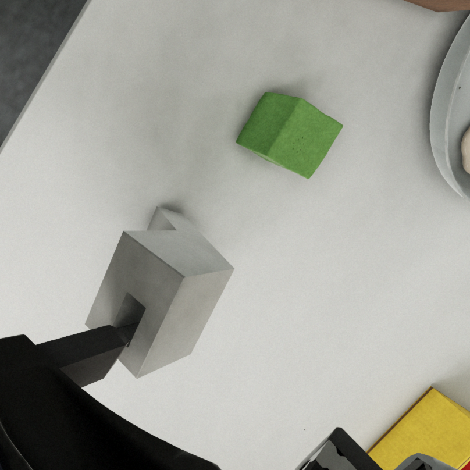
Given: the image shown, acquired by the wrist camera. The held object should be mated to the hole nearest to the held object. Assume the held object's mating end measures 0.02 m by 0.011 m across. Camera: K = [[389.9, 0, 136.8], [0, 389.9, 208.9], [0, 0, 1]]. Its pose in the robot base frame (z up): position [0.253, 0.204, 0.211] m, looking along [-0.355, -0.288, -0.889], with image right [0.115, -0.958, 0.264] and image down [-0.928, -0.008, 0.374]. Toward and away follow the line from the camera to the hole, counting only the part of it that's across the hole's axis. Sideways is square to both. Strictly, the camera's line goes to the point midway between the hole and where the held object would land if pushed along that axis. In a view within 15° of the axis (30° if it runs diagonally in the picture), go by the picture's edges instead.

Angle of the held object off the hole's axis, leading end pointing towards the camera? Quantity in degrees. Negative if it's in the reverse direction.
-0.9
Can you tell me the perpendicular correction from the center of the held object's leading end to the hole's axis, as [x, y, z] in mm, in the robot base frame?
[9.3, 0.2, -4.7]
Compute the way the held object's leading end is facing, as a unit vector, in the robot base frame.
[-0.24, -0.82, -0.51]
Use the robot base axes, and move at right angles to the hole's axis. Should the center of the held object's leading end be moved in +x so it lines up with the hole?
Yes
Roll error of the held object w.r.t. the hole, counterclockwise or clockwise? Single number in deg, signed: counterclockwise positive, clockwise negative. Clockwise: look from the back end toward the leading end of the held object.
-7.8
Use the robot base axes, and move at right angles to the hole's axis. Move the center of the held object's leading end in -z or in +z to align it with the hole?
-z
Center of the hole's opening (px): x=127, y=319
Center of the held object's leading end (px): x=119, y=347
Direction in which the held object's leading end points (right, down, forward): [0.63, 0.04, 0.78]
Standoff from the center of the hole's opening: 5.9 mm
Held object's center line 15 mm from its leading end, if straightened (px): x=93, y=355
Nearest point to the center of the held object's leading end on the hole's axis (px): x=118, y=322
